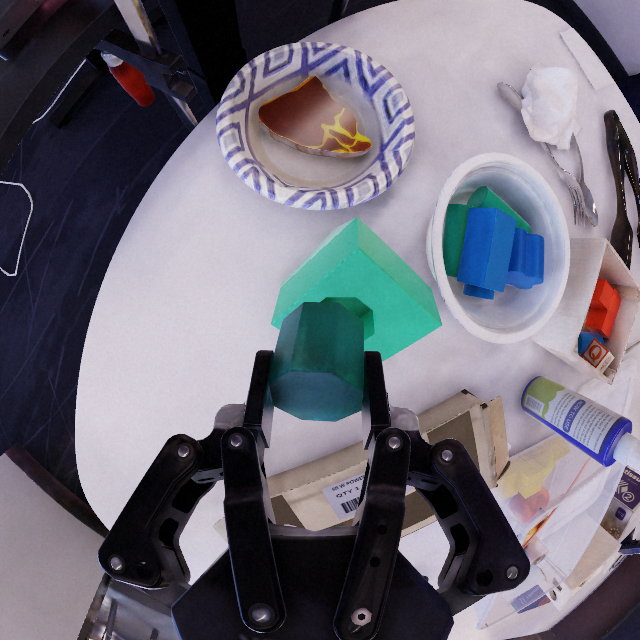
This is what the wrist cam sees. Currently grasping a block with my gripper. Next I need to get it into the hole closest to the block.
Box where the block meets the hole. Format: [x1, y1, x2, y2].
[180, 200, 440, 460]
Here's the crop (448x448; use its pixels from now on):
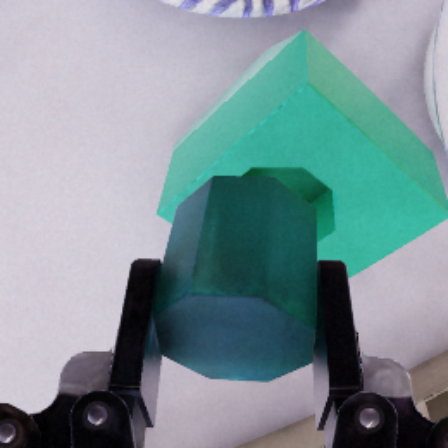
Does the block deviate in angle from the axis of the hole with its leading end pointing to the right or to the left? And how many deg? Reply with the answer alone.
Right, 1°
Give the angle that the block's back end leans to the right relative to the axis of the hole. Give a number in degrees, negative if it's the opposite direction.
-1
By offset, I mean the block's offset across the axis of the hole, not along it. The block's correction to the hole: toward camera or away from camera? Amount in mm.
Away from camera, 20 mm.
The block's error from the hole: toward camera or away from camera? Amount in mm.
Toward camera, 20 mm.
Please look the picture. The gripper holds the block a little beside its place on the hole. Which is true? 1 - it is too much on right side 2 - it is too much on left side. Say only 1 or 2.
2
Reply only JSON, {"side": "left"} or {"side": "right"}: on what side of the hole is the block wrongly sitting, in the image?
{"side": "left"}
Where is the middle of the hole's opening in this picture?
(278, 213)
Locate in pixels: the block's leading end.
(247, 227)
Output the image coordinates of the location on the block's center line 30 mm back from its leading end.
(236, 313)
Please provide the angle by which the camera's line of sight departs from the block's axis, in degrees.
46°
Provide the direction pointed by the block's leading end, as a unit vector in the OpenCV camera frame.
[0.10, -0.69, 0.72]
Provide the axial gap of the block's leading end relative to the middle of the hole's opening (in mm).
27 mm
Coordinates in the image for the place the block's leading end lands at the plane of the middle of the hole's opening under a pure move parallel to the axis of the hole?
(252, 166)
